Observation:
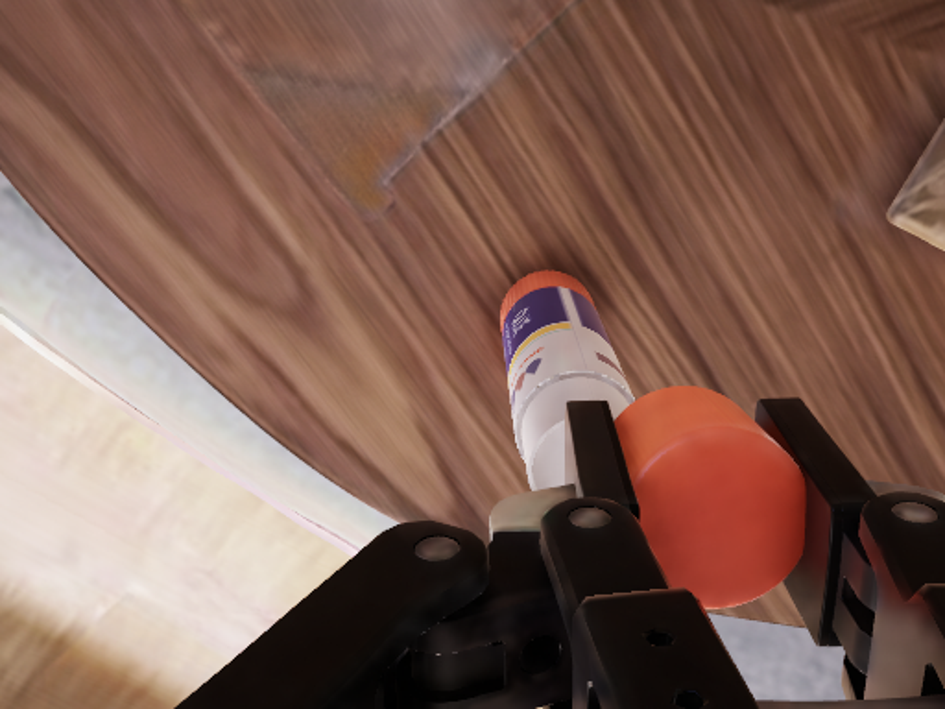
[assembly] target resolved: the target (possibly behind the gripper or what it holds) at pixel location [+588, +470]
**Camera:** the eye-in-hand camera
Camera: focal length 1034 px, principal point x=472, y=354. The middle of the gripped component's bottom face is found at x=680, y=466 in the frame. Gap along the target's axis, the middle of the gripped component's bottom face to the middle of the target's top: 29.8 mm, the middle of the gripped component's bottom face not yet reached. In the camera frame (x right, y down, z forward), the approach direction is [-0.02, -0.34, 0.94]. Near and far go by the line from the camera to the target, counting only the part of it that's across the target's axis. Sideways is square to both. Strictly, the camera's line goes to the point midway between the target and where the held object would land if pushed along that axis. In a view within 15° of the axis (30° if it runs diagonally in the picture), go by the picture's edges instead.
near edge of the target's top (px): x=569, y=417
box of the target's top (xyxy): [527, 414, 650, 524]
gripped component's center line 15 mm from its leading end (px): x=701, y=496
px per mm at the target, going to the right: 5.2
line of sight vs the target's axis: 27 deg
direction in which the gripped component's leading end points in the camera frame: [-0.01, -0.19, 0.98]
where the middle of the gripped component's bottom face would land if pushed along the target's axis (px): x=648, y=396
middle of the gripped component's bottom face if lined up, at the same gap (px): x=610, y=550
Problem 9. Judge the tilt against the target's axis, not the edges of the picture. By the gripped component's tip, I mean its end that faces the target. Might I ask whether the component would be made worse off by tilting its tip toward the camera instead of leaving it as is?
No
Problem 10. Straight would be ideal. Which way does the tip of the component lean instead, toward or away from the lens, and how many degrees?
Away from the lens, 8°
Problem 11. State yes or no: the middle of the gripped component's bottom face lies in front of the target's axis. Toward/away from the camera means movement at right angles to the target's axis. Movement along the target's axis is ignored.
yes
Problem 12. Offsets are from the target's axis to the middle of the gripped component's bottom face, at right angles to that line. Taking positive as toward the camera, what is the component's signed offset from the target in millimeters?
+10.8 mm
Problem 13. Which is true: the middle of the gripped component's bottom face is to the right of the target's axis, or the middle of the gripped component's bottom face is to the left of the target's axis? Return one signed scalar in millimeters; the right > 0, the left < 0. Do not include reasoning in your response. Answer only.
15.4
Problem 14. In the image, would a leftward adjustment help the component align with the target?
Yes
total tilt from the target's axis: 9 deg
